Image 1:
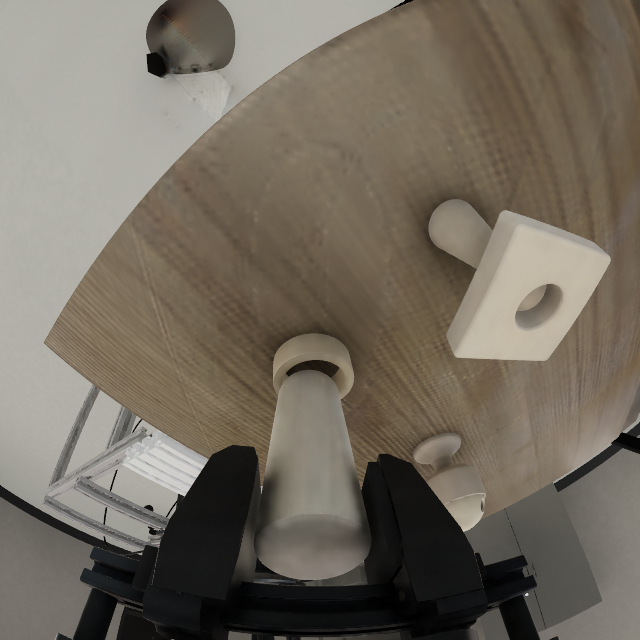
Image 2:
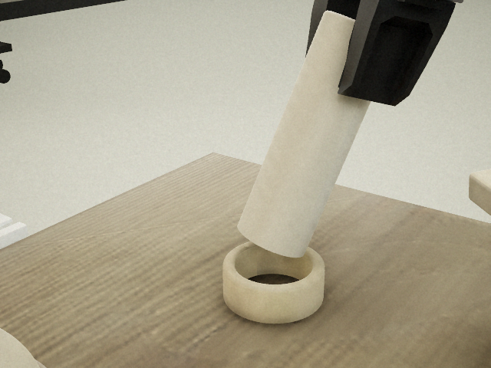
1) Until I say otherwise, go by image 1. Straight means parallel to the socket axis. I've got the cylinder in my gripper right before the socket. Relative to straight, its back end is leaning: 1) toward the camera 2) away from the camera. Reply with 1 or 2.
1
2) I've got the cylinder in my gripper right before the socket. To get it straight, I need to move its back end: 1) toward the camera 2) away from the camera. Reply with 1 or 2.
2
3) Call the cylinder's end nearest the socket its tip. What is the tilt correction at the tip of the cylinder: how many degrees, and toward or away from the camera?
24° toward the camera
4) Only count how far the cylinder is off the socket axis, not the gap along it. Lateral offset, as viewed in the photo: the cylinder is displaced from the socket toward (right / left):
Left
